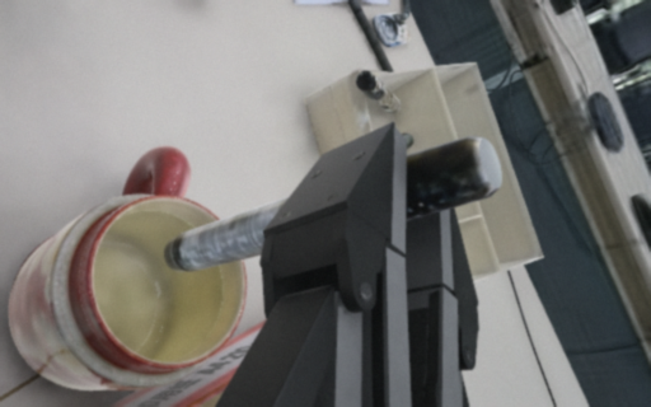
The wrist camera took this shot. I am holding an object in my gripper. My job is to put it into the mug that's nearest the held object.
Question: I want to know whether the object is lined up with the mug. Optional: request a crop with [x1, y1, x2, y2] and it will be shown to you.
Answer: [0, 97, 310, 407]
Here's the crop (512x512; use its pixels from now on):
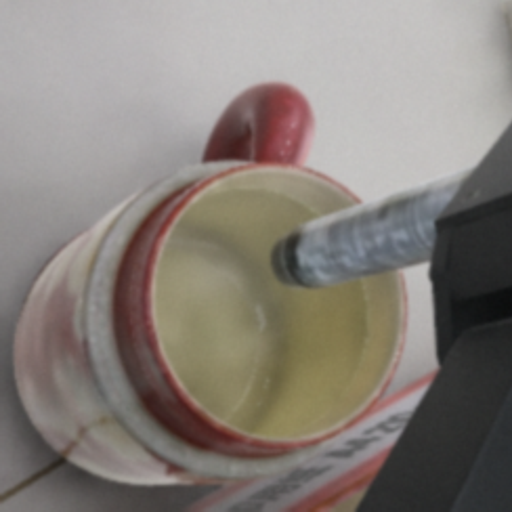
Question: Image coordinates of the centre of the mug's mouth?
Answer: [293, 298]
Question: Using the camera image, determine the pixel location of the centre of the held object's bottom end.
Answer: [293, 261]
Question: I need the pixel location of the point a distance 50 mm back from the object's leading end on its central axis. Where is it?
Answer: [411, 227]
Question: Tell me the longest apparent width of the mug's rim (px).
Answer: 270 px
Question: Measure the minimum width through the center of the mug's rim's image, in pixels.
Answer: 244 px
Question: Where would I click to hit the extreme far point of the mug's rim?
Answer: [393, 256]
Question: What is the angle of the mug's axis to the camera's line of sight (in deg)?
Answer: 30.6 degrees
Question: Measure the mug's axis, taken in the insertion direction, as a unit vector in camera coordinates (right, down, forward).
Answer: [-0.71, 0.29, 0.64]
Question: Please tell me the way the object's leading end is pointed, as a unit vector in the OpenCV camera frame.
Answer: [-0.74, 0.23, 0.63]
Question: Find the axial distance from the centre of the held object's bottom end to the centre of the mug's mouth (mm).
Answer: 4.2 mm
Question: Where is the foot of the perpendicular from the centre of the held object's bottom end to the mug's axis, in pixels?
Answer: [301, 295]
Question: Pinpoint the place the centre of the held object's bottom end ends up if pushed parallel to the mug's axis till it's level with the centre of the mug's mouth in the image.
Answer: [285, 264]
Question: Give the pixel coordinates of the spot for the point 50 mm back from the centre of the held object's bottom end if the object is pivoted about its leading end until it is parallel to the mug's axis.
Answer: [403, 214]
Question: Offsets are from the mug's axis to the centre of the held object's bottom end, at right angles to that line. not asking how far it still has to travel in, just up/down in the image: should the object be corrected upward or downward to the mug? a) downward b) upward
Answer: a
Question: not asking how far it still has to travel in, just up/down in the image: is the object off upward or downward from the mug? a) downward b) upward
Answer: b
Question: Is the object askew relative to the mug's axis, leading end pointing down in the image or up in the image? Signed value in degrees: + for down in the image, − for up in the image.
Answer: -3.9
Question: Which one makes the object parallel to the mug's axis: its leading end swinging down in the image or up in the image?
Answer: down
